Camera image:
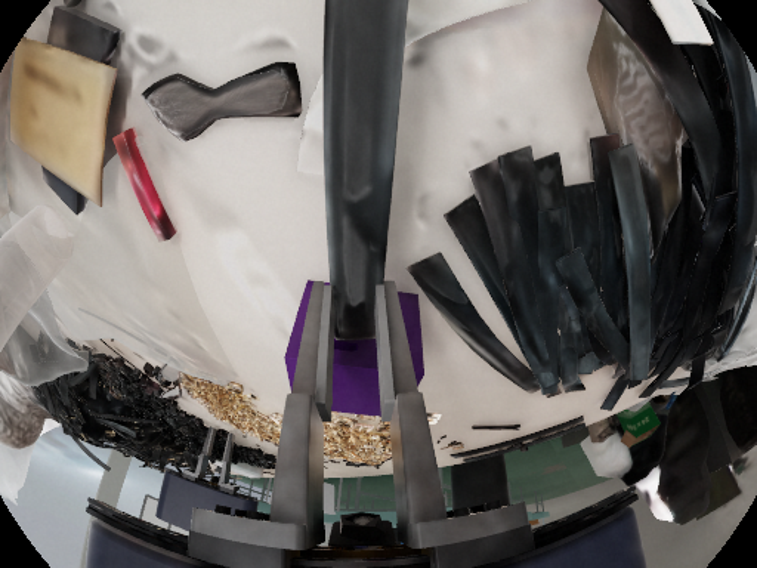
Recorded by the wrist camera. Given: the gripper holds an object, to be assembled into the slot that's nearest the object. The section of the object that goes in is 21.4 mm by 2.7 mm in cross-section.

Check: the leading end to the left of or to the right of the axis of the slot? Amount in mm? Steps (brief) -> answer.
Leading end at (356, 337), slot at (334, 344)
Gap along the axis ≈ 5.1 mm
Pushed straight in, it lands at (355, 343)
Its miss has a component of 21.4 px to the right
Scale that way ≈ 2.04 px/mm
Offset = 21.4 / 2.04 = 10.5 mm
So: 10.5 mm right
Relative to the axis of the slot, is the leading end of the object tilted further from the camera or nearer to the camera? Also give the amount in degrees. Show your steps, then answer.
Leading end at (356, 337)
50 mm back along its center line: (357, 254)
If it were straight, that would be at (369, 253)
The difference has a component of 1.7 px nearer to the camera
At about 1.63 px/mm, that's 1.7 / 1.63 = 1.0 mm
Its rear end leans asin(1.0 / 50) = 1° that way, so its leading end points further from the camera
So: 1° further
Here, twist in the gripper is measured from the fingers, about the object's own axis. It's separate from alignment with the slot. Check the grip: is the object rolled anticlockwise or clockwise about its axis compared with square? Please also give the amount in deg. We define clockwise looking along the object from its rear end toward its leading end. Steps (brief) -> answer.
Across its leading end, its midline runs from (334, 338) to (378, 336)
Square in the fingers, that would run from (334, 337) to (378, 337)
So it's rolled about 2° anticlockwise
So: 2° anticlockwise
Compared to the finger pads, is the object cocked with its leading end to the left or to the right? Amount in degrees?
1° left
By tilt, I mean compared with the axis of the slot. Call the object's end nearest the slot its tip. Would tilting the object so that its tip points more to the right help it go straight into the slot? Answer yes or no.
no
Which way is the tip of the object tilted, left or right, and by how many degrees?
Right, 5 degrees
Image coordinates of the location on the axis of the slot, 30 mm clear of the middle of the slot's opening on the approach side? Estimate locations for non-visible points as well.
(336, 302)
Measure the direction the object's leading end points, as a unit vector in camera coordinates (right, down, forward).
[-0.06, 0.73, 0.68]
